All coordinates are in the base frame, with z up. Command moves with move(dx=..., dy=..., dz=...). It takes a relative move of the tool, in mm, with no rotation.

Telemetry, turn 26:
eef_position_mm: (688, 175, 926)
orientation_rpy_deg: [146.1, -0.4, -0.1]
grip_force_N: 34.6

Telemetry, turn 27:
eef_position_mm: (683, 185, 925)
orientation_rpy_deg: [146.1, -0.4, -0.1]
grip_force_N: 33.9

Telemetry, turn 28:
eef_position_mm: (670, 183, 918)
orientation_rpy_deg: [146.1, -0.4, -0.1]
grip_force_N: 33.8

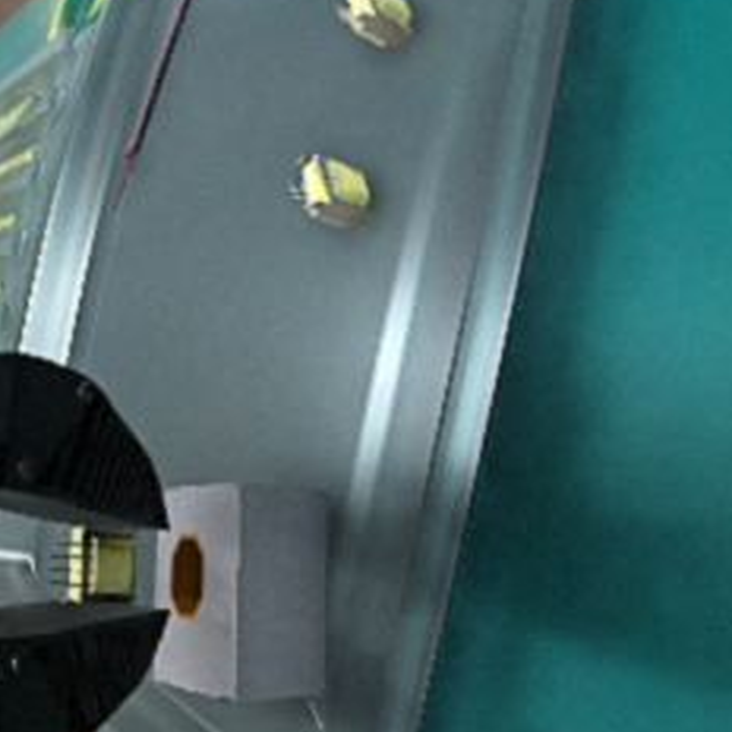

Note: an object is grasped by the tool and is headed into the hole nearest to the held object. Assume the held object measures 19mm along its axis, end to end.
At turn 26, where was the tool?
(688, 175, 926)
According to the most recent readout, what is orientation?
[146.1, -0.4, -0.1]
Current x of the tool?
670 mm
